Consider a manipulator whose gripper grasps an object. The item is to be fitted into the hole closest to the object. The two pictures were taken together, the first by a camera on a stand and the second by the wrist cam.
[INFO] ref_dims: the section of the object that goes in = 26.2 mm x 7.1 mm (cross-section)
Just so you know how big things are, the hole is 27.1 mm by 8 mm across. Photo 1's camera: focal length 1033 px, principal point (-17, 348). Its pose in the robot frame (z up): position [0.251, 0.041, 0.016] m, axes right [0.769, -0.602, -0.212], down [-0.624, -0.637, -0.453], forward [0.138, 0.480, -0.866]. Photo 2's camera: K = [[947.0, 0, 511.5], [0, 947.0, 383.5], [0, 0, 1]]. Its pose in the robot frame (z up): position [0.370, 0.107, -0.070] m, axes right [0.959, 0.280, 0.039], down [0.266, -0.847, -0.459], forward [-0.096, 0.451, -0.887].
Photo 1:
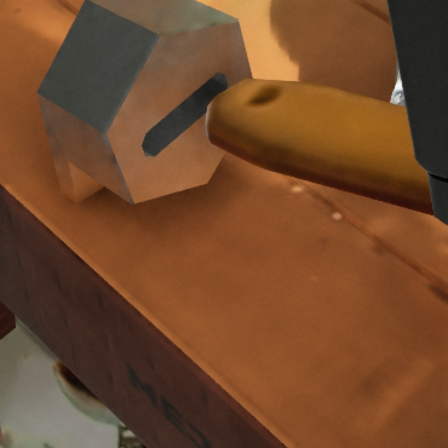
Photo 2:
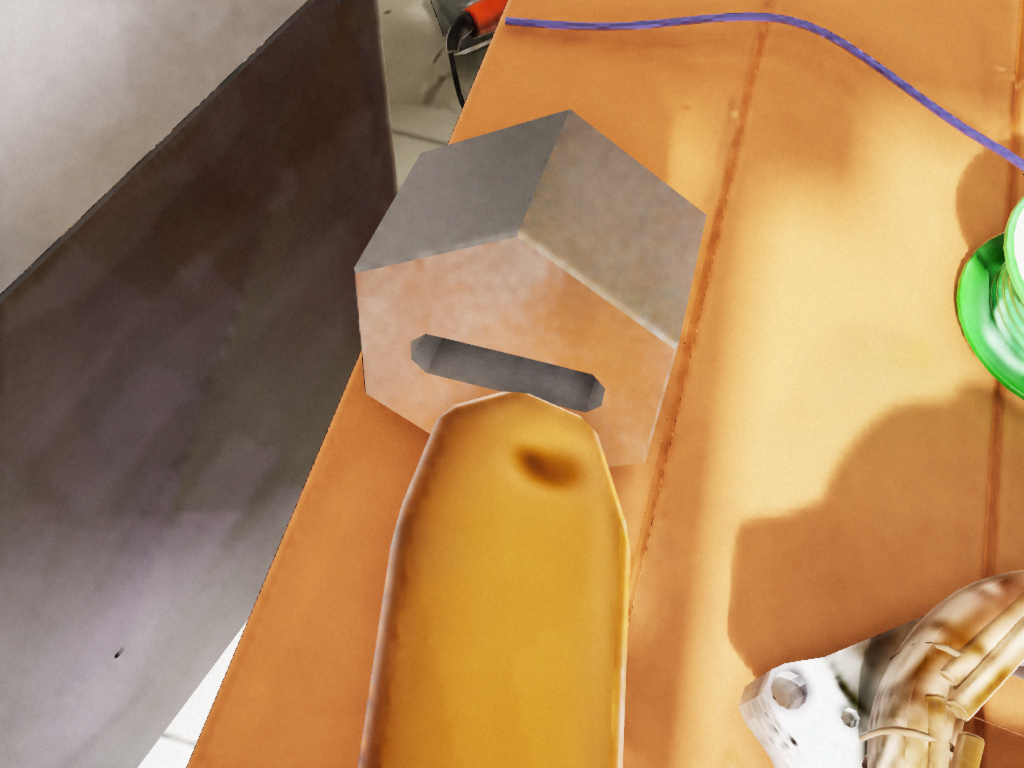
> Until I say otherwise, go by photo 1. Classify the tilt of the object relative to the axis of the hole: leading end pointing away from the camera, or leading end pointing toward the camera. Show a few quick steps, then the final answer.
If it were straight, the object would be seen about 51° from end-on
It's seen about 55° from end-on
Its rear end leans 55 - 51 = 4° away from the camera, so its leading end points toward the camera
Answer: Toward
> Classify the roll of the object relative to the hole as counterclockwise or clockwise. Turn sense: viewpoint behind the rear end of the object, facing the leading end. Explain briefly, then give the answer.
Across its leading end, its midline runs from (216, 89) to (219, 112)
Matched to the hole, that would run from (214, 91) to (220, 110)
So it's rolled about 10° clockwise
Answer: Clockwise
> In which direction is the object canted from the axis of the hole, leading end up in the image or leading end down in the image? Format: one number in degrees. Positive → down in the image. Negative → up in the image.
8
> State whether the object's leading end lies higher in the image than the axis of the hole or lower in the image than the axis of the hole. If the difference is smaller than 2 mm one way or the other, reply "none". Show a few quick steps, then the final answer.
Leading end at (217, 101), hole at (185, 115)
Gap along the axis ≈ 6.6 mm
Pushed straight in, it lands at (198, 91)
Its miss has a component of 27.4 px up in the image
Scale that way ≈ 4.4 px/mm
Offset = 27.4 / 4.4 = 6.2 mm
Answer: Higher
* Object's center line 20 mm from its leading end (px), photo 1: (289, 124)
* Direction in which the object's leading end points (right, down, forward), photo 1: [-0.64, -0.41, 0.65]
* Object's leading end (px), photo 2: (533, 403)
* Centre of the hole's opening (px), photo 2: (505, 373)
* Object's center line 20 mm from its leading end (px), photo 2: (515, 536)
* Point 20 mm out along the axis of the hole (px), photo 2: (461, 490)
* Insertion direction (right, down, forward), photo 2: [0.26, -0.72, 0.64]
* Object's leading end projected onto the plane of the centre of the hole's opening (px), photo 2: (545, 366)
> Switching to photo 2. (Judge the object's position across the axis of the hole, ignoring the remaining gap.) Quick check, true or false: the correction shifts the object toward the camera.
False
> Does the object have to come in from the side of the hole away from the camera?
No
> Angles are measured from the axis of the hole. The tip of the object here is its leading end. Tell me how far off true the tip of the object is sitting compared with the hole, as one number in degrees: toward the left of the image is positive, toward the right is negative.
9°
